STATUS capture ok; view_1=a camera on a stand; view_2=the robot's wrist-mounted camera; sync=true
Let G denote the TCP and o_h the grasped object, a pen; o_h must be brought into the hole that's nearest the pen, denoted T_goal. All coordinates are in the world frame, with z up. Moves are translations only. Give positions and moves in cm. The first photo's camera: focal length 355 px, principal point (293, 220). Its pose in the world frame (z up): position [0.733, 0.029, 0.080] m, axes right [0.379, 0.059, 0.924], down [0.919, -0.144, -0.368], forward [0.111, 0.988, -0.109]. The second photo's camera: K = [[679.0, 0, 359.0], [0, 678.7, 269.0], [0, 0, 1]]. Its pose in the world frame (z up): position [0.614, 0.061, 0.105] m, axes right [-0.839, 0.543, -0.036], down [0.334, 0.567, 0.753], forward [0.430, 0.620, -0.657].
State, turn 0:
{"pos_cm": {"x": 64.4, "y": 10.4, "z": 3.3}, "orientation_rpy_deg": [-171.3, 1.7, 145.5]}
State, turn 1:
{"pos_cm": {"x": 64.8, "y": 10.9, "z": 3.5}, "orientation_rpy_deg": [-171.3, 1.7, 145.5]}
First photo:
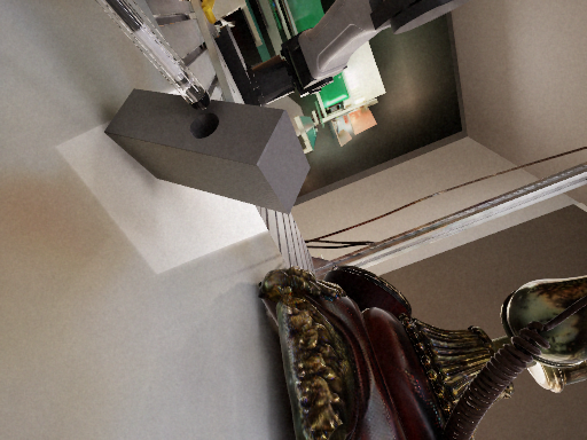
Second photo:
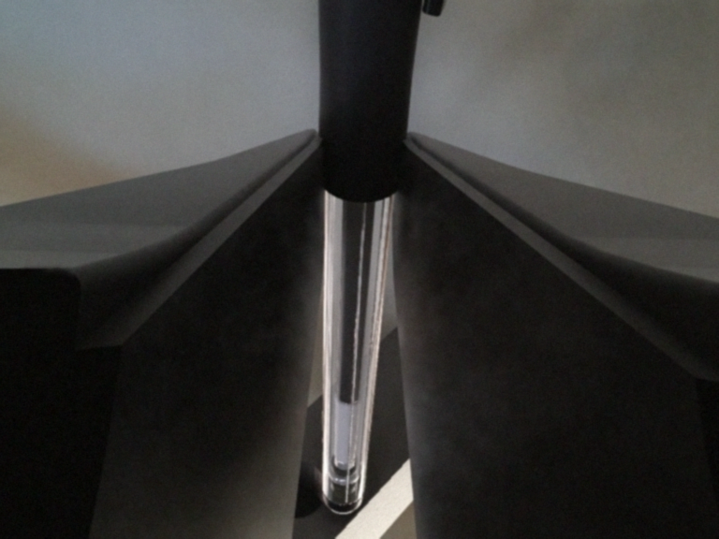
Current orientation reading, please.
[-171.3, 1.7, 145.5]
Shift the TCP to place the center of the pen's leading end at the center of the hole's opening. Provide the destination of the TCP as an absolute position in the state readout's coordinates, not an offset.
{"x": 65.7, "y": 10.5, "z": 3.3}
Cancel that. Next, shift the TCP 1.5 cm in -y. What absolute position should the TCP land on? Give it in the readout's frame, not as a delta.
{"x": 64.8, "y": 9.4, "z": 3.5}
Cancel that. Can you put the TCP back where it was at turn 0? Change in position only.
{"x": -0.4, "y": -0.5, "z": -0.2}
